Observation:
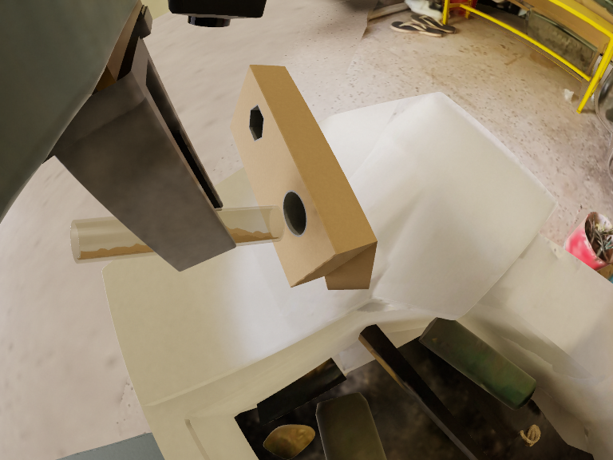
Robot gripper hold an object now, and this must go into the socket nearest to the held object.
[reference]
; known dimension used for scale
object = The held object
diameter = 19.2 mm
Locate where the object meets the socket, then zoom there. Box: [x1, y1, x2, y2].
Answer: [230, 170, 350, 290]
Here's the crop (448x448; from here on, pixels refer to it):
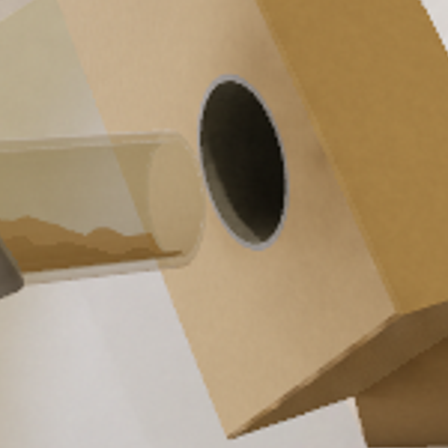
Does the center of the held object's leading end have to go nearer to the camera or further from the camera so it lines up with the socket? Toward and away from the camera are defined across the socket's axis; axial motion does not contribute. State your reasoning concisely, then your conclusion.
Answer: Leading end at (174, 198), socket at (240, 163)
Gap along the axis ≈ 6.4 mm
Pushed straight in, it lands at (214, 189)
Its miss has a component of 30.8 px further from the camera
Scale that way ≈ 3.36 px/mm
Offset = 30.8 / 3.36 = 9.2 mm
=> Nearer
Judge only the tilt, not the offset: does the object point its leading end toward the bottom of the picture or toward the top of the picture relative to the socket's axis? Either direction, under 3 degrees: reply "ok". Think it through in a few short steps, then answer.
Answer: Leading end at (174, 198)
20 mm back along its center line: (39, 210)
If it were straight, that would be at (40, 229)
The difference has a component of 18.7 px toward the top of the picture
At about 7.6 px/mm, that's 18.7 / 7.6 = 2.5 mm
Its rear end leans asin(2.5 / 20) = 7° that way, so its leading end points toward the bottom of the picture
=> Down
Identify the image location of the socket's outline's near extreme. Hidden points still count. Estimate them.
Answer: (281, 153)
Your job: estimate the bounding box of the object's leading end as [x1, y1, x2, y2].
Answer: [145, 130, 206, 267]
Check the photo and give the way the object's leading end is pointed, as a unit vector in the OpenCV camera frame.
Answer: [0.85, -0.09, 0.53]
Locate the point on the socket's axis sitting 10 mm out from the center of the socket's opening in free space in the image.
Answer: (174, 177)
